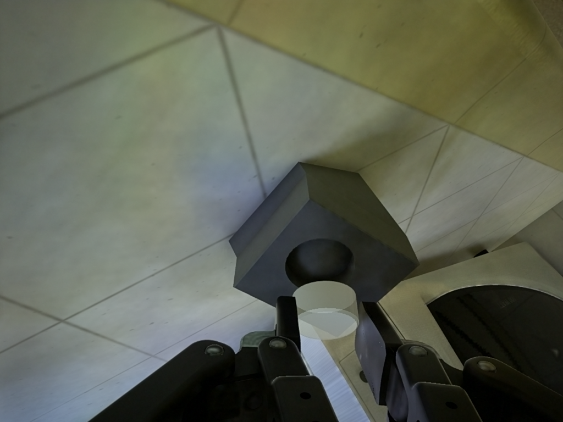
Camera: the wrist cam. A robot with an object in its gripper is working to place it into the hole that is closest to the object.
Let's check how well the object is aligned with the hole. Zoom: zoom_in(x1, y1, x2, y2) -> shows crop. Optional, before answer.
zoom_in(250, 220, 390, 360)
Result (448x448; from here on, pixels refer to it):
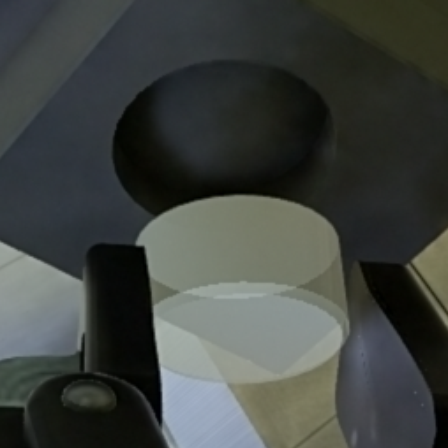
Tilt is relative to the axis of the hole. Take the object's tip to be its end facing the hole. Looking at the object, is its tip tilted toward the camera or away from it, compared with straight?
toward
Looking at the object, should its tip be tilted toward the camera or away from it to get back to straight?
away
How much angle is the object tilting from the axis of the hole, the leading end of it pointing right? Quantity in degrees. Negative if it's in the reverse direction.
3.9
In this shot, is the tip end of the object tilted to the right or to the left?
It's tilted to the right.
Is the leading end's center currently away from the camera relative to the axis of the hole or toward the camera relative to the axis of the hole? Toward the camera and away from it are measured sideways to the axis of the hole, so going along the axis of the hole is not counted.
away
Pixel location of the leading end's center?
(236, 250)
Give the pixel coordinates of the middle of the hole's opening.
(224, 149)
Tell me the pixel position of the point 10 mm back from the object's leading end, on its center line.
(241, 319)
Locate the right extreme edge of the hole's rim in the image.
(337, 134)
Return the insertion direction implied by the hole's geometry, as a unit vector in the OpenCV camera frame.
[-0.01, -0.54, 0.84]
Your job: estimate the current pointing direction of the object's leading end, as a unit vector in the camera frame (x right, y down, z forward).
[0.01, -0.74, 0.67]
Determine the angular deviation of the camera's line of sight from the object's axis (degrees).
60.2°
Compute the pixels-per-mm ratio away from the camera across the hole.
5.7
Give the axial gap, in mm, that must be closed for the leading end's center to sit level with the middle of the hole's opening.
8 mm
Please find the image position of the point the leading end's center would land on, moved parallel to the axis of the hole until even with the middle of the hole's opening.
(230, 210)
